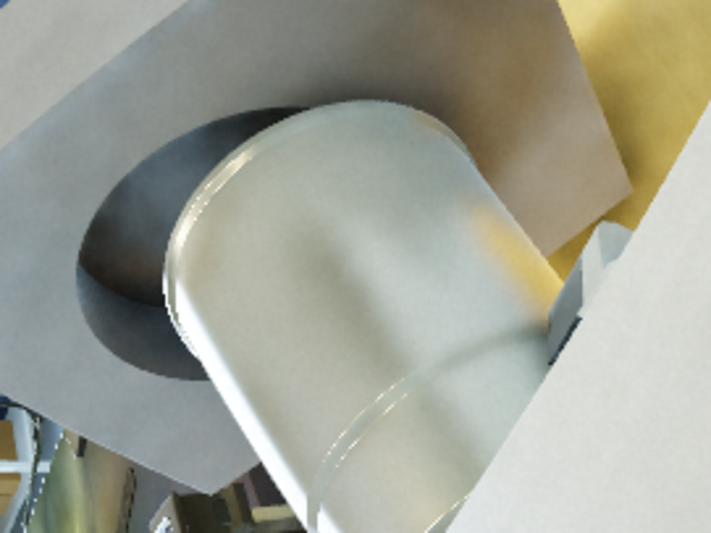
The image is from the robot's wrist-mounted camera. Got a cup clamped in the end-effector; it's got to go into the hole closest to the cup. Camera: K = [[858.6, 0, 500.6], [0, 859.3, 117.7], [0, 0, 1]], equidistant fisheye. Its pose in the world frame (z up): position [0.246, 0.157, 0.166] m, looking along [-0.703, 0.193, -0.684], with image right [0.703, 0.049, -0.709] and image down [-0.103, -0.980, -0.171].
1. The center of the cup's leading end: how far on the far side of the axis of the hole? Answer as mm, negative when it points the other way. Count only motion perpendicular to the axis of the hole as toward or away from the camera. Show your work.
Leading end at (330, 253), hole at (256, 260)
Gap along the axis ≈ 3.9 mm
Pushed straight in, it lands at (322, 239)
Its miss has a component of 10.8 px further from the camera
Scale that way ≈ 3.59 px/mm
Offset = 10.8 / 3.59 = 3.0 mm
So: +3.0
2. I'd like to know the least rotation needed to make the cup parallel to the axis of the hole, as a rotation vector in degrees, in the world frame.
[1, 1, -6]
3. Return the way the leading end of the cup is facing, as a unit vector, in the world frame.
[-0.82, 0.57, -0.03]
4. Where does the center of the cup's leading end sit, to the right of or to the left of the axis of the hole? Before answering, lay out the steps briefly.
Leading end at (330, 253), hole at (256, 260)
Gap along the axis ≈ 3.9 mm
Pushed straight in, it lands at (322, 239)
Its miss has a component of 68.8 px to the right
Scale that way ≈ 5.28 px/mm
Offset = 68.8 / 5.28 = 13.0 mm
So: Right
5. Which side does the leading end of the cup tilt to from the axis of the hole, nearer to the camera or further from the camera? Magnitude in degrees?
5° further
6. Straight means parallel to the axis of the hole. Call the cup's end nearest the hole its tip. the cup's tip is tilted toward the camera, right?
no
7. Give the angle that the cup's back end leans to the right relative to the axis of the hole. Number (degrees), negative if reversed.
+3
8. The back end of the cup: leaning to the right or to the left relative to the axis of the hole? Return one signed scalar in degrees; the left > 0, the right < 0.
-3
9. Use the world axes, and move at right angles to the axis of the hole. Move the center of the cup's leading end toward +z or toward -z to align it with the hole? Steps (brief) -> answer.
Move to the right ≈ -13.0 mm, along [0.45, 0.52, -0.73]
Move further from the camera ≈ -3.0 mm, along [-0.47, -0.55, -0.69]
z: -13.0 × -0.73 + -3.0 × -0.69 = 11.6 mm
So: +z
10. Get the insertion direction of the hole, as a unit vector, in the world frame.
[-0.76, 0.65, 0.00]
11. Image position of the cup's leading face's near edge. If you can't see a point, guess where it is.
(270, 123)
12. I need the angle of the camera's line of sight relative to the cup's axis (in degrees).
44
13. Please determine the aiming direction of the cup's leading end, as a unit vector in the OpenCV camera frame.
[-0.53, -0.47, 0.71]
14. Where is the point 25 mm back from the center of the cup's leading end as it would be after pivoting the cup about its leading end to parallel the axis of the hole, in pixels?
(386, 351)
